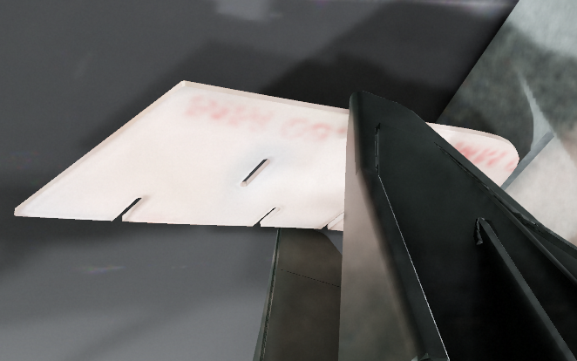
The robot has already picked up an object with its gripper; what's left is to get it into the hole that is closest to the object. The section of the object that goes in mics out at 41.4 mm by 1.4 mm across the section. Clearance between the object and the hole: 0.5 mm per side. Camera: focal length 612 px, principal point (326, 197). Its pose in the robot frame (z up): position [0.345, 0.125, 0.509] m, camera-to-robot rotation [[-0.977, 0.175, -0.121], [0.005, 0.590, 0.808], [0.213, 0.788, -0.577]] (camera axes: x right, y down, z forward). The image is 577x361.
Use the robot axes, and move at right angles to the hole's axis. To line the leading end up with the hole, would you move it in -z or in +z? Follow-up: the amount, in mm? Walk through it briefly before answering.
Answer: Move down in the image ≈ -0.9 mm, along [0.22, 0.61, 0.76]
Move away from the camera ≈ 0.0 mm, along [0.26, 0.72, -0.65]
z: -0.9 × 0.76 + 0.0 × -0.65 = -0.7 mm
Answer: -z, 0.7 mm

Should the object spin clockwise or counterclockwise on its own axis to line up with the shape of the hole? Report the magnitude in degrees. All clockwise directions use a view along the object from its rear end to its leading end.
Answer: 0°

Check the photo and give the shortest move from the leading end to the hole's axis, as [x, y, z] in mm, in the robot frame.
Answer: [-0.2, -0.6, -0.7]

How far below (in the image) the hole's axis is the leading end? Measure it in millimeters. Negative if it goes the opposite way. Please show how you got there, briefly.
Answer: Leading end at (493, 191), hole at (501, 187)
Gap along the axis ≈ 2.5 mm
Pushed straight in, it lands at (501, 191)
Its miss has a component of 3.5 px down in the image
Scale that way ≈ 3.94 px/mm
Offset = 3.5 / 3.94 = 0.9 mm
Answer: +0.9

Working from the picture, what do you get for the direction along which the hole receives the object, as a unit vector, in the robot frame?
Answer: [-0.94, 0.34, 0.00]

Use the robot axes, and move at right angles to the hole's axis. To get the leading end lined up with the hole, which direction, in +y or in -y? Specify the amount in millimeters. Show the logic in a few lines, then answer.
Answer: Move down in the image ≈ -0.9 mm, along [0.22, 0.61, 0.76]
Move away from the camera ≈ 0.0 mm, along [0.26, 0.72, -0.65]
y: -0.9 × 0.61 + 0.0 × 0.72 = -0.5 mm
Answer: -y, 0.5 mm

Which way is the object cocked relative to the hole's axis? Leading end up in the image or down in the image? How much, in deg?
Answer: 0°

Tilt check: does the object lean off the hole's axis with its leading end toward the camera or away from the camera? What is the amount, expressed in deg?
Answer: 0°

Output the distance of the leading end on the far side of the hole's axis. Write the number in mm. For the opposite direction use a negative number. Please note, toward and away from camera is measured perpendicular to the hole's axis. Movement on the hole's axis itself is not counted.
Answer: 0.0

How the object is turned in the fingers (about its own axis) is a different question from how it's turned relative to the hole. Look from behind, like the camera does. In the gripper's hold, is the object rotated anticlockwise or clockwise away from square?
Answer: It's rotated clockwise by 4 degrees.

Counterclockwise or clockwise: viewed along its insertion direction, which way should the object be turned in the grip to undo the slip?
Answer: It should be turned counterclockwise in the grip.

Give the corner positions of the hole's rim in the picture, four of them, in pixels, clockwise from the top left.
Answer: (550, 128), (554, 136), (461, 236), (459, 229)

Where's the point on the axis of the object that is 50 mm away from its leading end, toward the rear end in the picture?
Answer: (308, 181)

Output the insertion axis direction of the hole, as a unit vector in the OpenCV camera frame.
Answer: [0.92, 0.03, 0.39]

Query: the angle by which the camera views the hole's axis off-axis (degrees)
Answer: 51°

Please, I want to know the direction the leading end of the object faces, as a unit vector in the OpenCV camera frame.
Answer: [0.92, 0.04, 0.39]

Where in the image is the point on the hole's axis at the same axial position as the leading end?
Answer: (493, 187)
